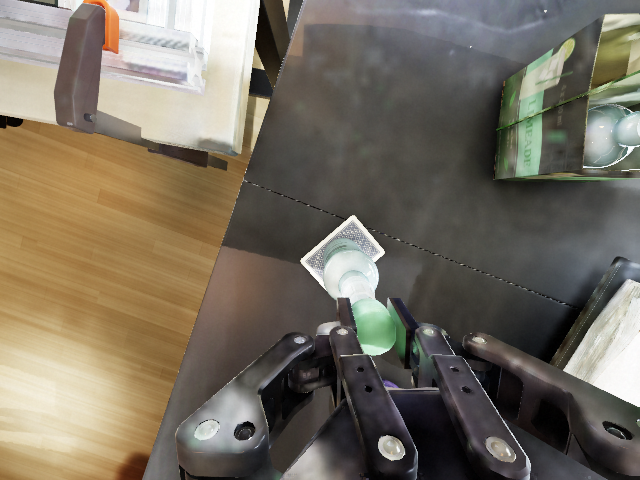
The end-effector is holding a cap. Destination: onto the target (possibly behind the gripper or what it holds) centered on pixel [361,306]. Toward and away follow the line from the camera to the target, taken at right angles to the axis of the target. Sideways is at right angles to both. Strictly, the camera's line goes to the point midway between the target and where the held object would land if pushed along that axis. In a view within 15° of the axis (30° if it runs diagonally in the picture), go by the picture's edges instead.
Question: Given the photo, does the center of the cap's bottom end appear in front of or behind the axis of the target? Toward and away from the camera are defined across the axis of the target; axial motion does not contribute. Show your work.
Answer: Leading end at (367, 317), target at (361, 306)
Gap along the axis ≈ 14.3 mm
Pushed straight on, it lands at (363, 308)
Its miss has a component of 2.8 px away from the viewer
Scale that way ≈ 1.43 px/mm
Offset = 2.8 / 1.43 = 2.0 mm
=> behind

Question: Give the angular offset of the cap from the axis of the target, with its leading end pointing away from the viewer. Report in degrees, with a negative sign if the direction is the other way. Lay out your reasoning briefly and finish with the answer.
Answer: Leading end at (367, 317)
20 mm back along its center line: (373, 331)
If it were straight, that would be at (373, 333)
The difference has a component of 1.7 px toward the viewer
At about 1.74 px/mm, that's 1.7 / 1.74 = 1.0 mm
Its back end leans asin(1.0 / 20) = 3° that way, so its leading end points away from the viewer
=> 3
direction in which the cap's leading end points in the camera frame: [0.00, -0.10, 1.00]
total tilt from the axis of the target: 3°
